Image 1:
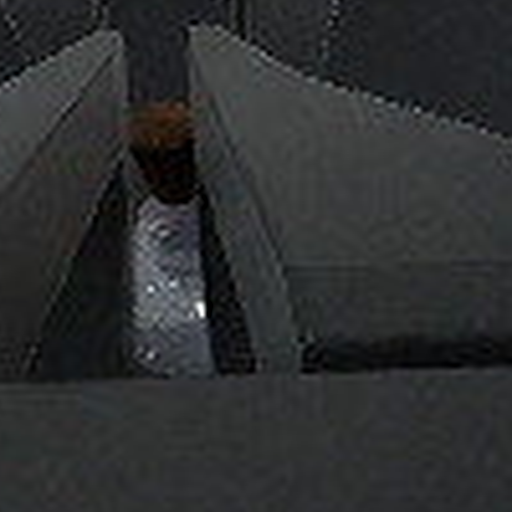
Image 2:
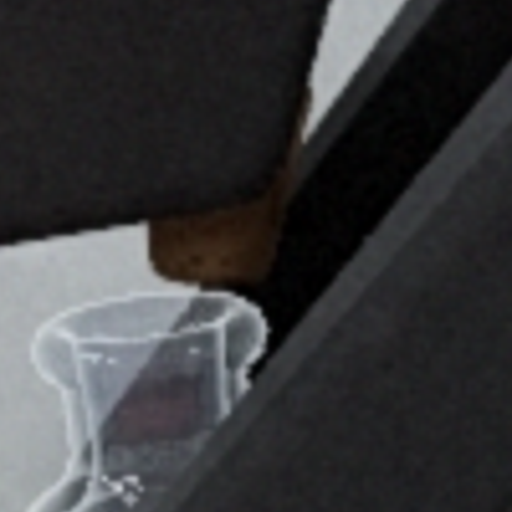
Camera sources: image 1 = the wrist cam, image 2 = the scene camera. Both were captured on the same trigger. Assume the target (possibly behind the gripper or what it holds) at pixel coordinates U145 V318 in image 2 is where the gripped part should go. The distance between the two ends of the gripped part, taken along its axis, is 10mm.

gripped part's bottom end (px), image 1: (180, 191)
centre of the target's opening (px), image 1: (187, 221)
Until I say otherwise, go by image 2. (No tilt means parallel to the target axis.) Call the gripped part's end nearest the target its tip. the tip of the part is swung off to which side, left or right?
left
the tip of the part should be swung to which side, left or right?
right
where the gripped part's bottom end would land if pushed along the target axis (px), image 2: (211, 308)
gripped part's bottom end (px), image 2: (208, 285)
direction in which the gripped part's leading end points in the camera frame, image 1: [0.28, 0.76, 0.58]
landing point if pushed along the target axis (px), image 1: (180, 197)
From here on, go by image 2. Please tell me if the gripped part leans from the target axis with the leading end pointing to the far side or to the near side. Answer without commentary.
near side
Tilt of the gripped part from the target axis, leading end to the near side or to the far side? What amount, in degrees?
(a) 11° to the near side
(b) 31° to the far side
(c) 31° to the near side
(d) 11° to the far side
a
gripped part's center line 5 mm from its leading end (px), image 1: (169, 158)
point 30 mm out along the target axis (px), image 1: (175, 27)
